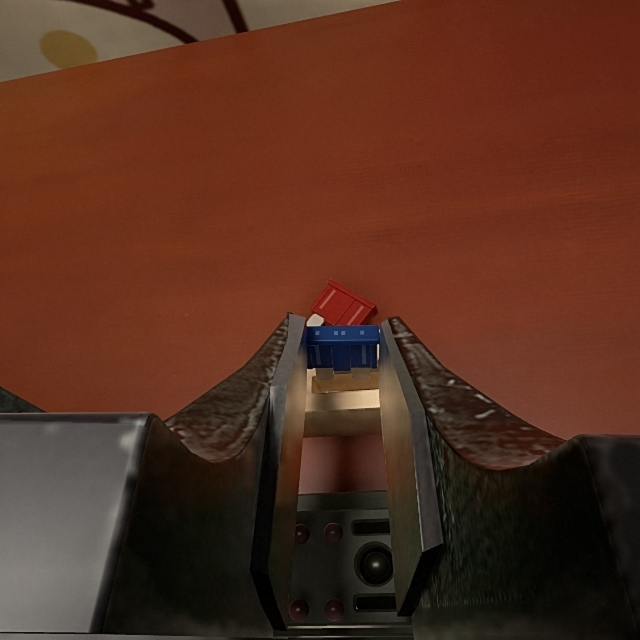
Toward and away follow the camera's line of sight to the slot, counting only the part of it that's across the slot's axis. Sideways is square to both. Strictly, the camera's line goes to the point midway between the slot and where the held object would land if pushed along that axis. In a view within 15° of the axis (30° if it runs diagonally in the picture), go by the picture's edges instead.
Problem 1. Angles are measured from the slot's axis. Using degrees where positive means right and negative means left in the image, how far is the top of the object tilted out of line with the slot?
11°
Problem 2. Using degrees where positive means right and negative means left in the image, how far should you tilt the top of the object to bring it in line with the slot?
-11°
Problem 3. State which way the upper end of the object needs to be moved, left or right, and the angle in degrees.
Left, 11 degrees
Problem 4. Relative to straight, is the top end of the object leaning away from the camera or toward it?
It leans 8 degrees away from the camera.
